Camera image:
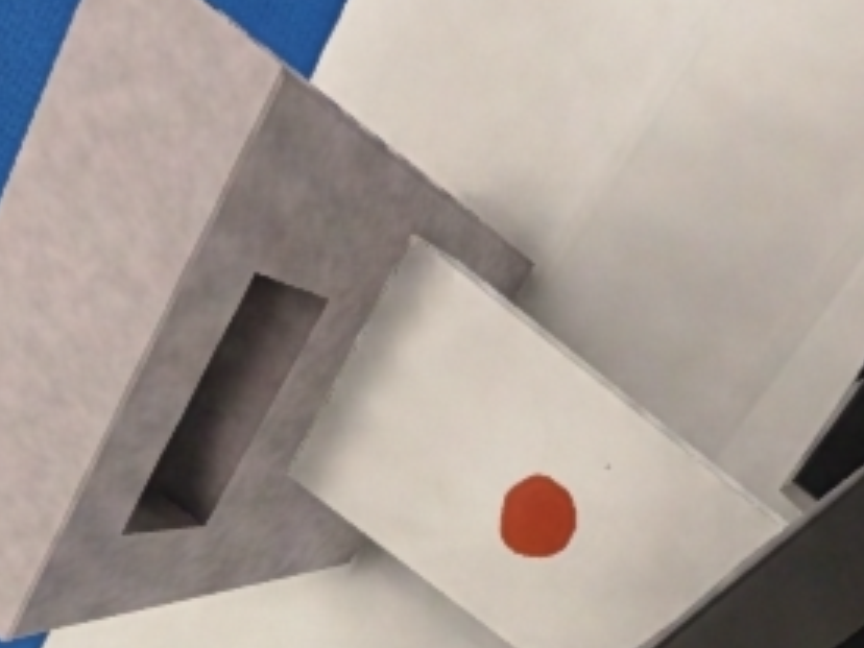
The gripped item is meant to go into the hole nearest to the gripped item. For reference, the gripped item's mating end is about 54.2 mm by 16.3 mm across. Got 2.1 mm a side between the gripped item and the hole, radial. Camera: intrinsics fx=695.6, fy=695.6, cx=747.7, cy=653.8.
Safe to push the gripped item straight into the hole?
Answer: Not yet. Swing the gripped item's tail end 4° further from the camera, pivoting on its leading end. Move the gripped item 26 mm toward the bottom of the picture and 2 mm nearer to the camera. Then guide it straight in.

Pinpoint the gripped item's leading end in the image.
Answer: [371, 365]

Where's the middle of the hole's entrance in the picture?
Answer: [227, 414]

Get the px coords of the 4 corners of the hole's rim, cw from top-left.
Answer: [255, 272], [329, 299], [205, 526], [119, 535]

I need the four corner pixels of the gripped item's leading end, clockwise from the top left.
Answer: [411, 232], [457, 259], [339, 473], [284, 472]

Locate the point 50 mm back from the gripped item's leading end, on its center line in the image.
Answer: [566, 517]

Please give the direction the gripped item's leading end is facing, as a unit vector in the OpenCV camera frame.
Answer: [-0.79, -0.61, -0.06]

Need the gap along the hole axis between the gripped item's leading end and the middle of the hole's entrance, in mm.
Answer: 13 mm

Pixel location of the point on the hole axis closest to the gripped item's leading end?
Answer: [284, 458]

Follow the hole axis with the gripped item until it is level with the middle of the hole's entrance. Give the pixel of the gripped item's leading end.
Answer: [316, 322]
